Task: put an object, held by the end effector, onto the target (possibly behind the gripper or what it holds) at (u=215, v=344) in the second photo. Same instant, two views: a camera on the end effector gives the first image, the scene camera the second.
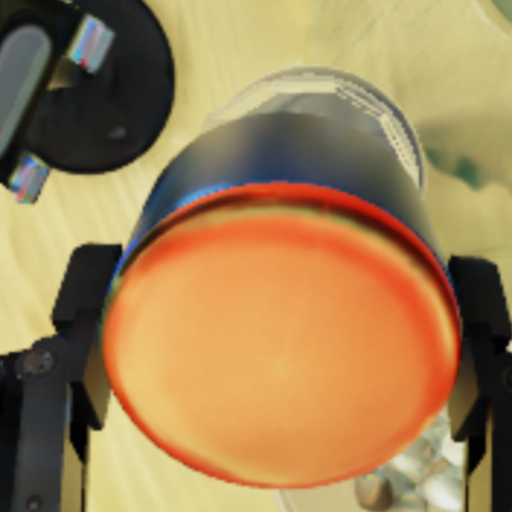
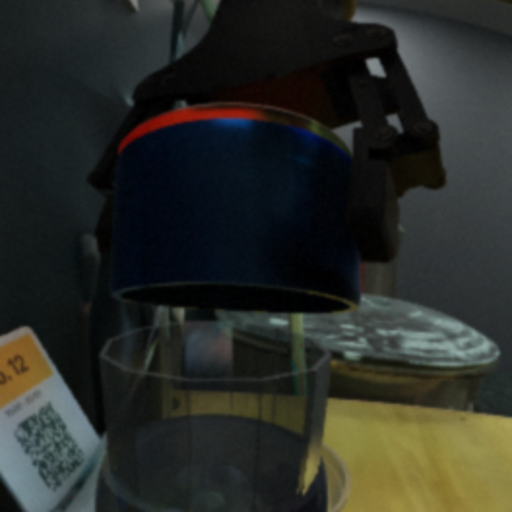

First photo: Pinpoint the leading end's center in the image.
(286, 254)
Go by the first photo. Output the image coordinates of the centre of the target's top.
(296, 206)
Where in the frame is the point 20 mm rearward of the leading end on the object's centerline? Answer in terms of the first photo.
(284, 301)
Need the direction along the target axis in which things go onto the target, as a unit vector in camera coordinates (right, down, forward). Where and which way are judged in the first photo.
[0.08, -0.27, 0.96]
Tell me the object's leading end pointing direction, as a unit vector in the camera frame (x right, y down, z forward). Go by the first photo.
[-0.01, -0.51, 0.86]
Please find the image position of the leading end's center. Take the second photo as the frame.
(235, 300)
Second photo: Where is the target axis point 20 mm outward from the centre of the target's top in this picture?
(213, 263)
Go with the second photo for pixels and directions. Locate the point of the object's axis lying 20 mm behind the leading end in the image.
(236, 225)
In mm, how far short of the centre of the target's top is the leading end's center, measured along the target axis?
9.8 mm
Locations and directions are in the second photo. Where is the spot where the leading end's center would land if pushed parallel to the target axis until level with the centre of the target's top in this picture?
(235, 337)
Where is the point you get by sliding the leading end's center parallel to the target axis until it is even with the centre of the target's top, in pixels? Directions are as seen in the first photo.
(290, 245)
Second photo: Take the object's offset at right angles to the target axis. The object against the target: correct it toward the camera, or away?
toward the camera
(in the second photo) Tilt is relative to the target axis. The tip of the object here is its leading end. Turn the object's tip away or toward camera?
away
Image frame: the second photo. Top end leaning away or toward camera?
away
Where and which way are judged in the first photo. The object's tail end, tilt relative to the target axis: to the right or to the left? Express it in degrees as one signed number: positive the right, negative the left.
5
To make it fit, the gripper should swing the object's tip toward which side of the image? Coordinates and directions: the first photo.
Right
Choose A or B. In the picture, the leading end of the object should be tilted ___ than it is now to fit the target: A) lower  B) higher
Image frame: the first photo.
A
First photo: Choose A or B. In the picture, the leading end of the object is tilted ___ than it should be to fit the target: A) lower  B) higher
B
